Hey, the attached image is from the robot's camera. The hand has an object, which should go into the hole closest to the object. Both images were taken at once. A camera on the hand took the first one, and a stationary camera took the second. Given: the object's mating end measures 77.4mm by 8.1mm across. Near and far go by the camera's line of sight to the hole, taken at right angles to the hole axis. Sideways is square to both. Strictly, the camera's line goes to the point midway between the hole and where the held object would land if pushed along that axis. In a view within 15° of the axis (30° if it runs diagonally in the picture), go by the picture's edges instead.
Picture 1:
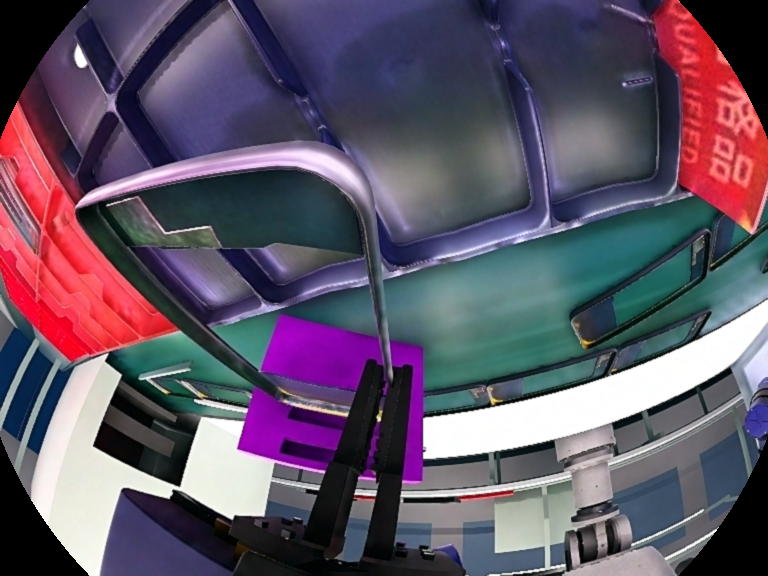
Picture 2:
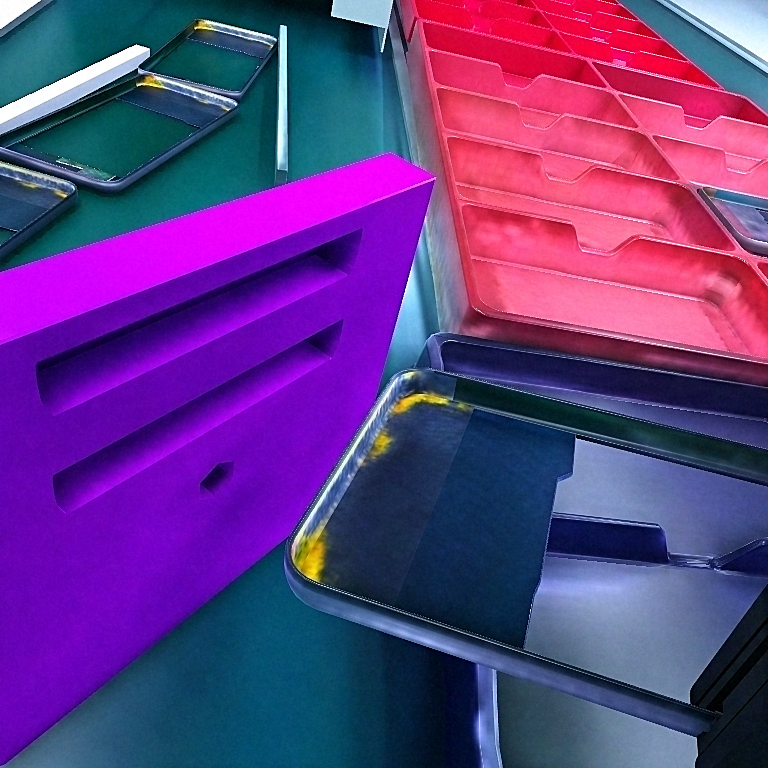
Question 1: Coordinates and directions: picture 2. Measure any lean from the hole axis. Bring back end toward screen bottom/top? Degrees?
Toward screen bottom, 21°
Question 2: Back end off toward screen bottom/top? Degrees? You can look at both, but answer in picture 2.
Toward screen top, 21°
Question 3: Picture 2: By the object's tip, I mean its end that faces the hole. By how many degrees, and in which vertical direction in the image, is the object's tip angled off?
21° down
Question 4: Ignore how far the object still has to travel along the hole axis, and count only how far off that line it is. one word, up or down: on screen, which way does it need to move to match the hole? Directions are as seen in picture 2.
down
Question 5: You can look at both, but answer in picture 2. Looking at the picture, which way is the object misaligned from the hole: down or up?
Up
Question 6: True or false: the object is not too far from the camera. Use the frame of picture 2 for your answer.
False
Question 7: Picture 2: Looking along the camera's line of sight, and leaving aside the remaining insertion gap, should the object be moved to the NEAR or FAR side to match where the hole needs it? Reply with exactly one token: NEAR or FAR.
NEAR
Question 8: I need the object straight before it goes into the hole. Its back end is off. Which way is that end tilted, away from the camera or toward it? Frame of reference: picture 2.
Away from the camera.
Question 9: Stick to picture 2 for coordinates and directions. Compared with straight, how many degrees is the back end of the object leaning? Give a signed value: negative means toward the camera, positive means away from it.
+4°
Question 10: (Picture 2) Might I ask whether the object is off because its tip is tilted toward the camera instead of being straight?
Yes
